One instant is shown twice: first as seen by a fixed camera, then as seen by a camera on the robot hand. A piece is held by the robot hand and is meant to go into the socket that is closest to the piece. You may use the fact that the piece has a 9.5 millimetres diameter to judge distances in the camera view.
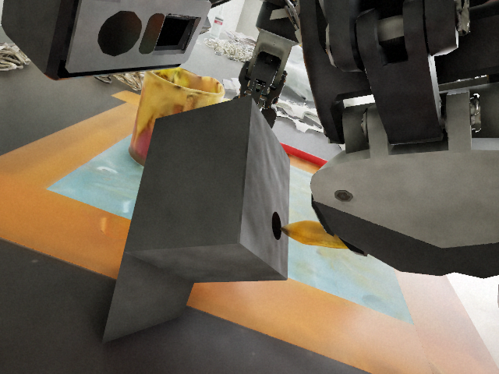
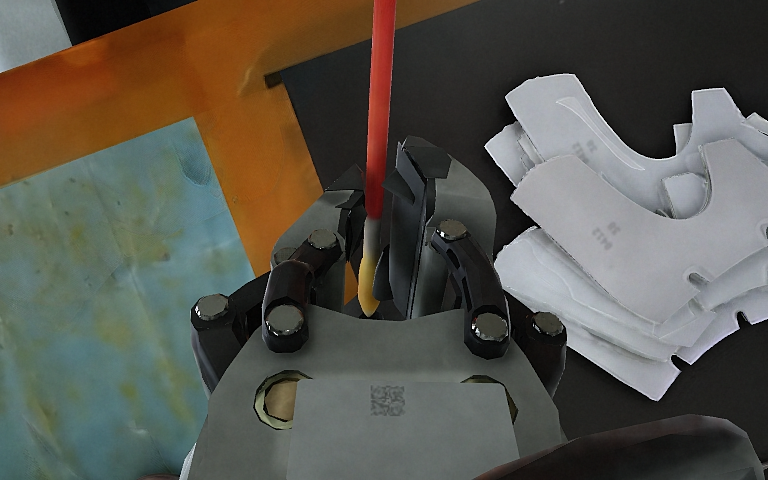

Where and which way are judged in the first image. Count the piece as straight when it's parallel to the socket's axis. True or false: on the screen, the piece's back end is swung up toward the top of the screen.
False

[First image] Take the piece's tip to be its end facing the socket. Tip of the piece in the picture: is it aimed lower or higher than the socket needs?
higher

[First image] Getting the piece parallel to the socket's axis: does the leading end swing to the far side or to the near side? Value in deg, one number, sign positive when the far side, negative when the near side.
-7

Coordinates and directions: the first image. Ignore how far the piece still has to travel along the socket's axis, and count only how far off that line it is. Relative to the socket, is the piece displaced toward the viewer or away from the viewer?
Away from the viewer

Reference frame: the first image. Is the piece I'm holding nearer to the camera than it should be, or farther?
It's farther than it should be.

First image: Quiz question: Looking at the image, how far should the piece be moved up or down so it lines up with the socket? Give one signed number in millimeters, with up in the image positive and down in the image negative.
+1 mm

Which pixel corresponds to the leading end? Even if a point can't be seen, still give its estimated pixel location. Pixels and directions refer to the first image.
(280, 228)

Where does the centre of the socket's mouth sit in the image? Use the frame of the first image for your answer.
(276, 225)

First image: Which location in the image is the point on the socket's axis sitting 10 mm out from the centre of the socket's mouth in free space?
(300, 223)

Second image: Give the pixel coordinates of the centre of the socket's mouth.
(370, 321)

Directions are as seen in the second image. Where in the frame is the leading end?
(368, 317)

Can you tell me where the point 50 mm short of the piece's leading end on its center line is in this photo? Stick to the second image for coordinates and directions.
(374, 213)

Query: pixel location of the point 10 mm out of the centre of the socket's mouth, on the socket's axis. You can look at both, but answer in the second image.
(366, 305)

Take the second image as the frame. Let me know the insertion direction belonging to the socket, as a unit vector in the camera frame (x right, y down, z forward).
[0.13, 0.73, 0.67]

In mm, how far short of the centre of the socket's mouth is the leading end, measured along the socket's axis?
1 mm

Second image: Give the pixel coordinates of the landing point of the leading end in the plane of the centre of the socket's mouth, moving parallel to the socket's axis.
(368, 318)

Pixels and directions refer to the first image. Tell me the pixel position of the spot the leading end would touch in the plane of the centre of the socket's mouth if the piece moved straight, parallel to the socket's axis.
(278, 228)
